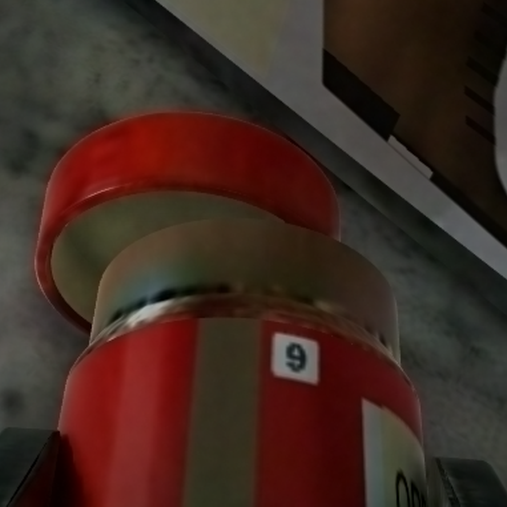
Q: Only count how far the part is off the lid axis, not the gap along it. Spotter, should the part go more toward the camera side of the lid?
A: No
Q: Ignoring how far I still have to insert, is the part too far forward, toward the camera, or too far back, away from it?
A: It's too far forward.
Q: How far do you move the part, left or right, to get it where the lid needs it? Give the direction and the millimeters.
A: 8.5 mm left
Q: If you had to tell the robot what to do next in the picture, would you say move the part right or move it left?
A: I'd say move it left.
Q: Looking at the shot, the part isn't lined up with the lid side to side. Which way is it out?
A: Right
